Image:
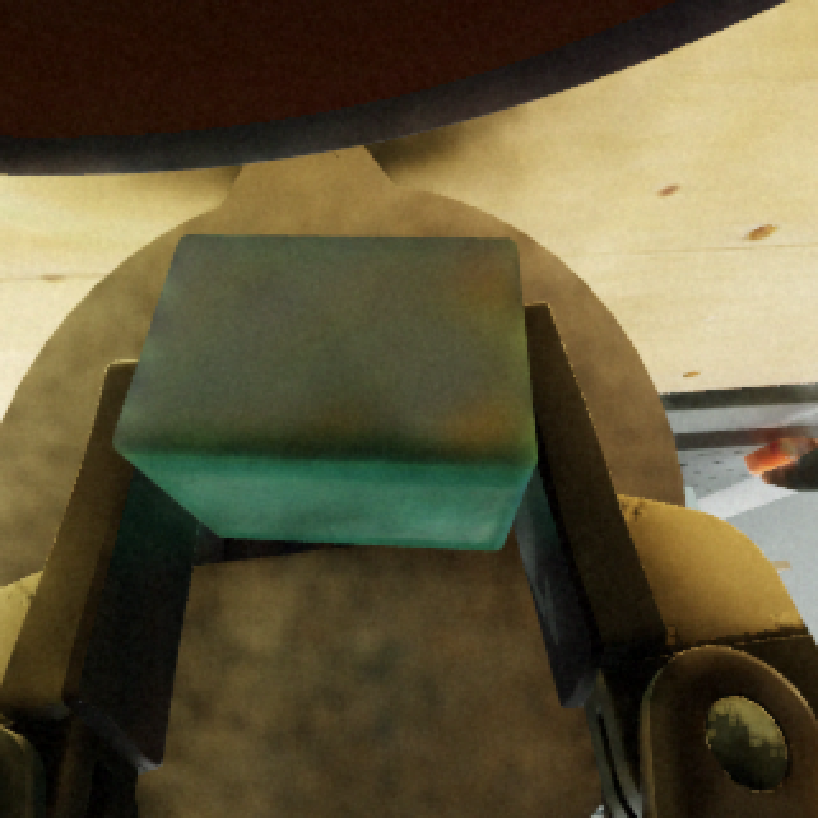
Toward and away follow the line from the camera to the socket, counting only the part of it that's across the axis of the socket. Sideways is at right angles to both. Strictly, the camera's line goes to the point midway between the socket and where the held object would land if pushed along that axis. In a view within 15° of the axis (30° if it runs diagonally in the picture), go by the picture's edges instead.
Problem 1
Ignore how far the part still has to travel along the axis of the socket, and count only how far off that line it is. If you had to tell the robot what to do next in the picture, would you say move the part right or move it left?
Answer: I'd say move it left.

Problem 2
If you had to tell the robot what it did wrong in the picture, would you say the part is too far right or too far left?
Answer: I'd say it's too far right.

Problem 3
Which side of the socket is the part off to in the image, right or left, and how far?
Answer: Right, 5.7 mm

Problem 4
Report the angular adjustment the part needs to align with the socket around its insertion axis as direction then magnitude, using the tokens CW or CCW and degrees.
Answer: CCW 10

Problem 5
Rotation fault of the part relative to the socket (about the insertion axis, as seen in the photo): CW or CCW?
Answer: CW

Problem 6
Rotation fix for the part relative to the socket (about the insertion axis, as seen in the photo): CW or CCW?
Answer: CCW

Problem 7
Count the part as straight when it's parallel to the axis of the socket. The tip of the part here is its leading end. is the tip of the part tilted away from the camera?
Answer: no

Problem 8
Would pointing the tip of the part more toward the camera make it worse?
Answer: Yes

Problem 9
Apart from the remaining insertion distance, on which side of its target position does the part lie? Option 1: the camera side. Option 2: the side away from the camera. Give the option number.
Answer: 1

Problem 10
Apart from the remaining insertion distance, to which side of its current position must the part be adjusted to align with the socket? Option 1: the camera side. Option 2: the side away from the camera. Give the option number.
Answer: 2

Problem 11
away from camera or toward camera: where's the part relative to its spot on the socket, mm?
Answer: toward camera, 5.8 mm

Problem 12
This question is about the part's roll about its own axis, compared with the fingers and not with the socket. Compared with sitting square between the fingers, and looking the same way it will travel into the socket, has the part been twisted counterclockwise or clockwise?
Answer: clockwise
